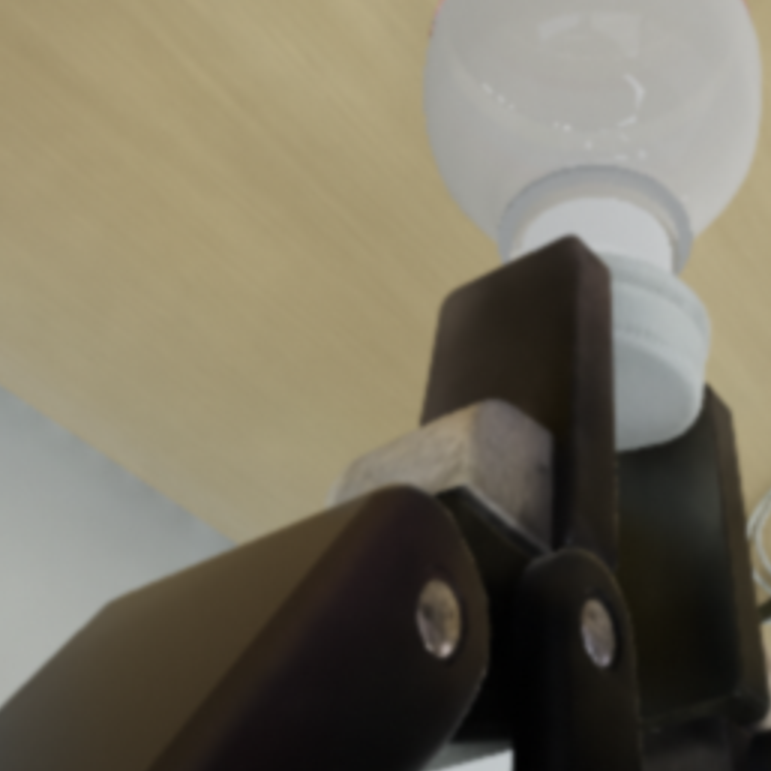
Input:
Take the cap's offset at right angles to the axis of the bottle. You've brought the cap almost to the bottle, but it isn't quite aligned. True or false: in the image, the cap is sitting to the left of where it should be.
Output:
False

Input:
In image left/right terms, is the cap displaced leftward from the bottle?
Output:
No

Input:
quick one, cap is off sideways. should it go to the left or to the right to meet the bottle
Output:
to the left

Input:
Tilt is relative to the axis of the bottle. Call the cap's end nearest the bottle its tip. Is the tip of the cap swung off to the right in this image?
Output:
Yes.

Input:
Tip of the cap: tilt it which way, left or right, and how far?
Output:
9° to the left

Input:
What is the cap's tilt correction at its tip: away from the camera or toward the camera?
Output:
The tip needs 4° away from the camera.

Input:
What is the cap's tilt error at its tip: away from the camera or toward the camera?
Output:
The tip is off by 4° toward the camera.
